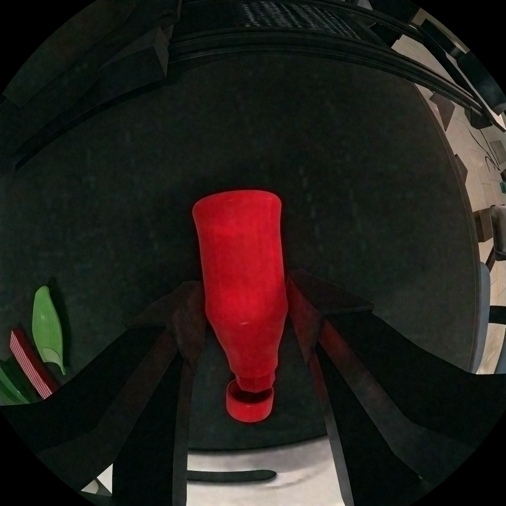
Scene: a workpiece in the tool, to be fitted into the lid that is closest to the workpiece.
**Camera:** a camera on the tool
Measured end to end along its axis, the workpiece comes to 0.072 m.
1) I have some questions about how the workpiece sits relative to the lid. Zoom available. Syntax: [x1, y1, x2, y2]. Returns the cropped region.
[160, 250, 330, 420]
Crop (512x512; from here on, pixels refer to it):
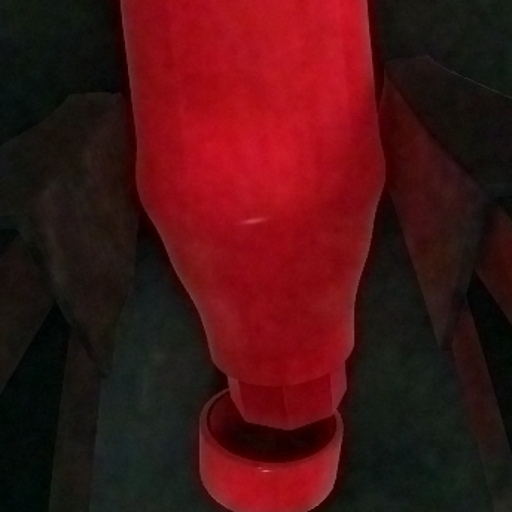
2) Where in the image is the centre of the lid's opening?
(271, 419)
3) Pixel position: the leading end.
(288, 394)
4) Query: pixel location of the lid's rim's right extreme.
(333, 423)
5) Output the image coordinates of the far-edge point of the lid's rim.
(274, 384)
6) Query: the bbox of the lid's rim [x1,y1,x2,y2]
[210, 384, 332, 459]
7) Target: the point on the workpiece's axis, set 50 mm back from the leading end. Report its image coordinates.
(247, 34)
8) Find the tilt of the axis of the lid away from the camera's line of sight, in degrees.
49 degrees
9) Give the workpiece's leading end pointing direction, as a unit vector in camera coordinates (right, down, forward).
[0.10, 0.99, 0.06]
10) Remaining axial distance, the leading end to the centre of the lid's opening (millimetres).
5.2 mm
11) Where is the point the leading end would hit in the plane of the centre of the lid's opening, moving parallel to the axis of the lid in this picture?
(286, 421)
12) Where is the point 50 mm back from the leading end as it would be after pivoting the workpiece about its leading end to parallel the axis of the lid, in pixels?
(315, 33)
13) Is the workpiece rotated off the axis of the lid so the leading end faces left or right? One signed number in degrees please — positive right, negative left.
9
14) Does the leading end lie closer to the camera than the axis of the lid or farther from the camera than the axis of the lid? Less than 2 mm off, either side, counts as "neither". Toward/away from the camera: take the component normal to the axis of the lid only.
neither
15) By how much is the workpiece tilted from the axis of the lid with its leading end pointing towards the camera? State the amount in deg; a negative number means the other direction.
-1
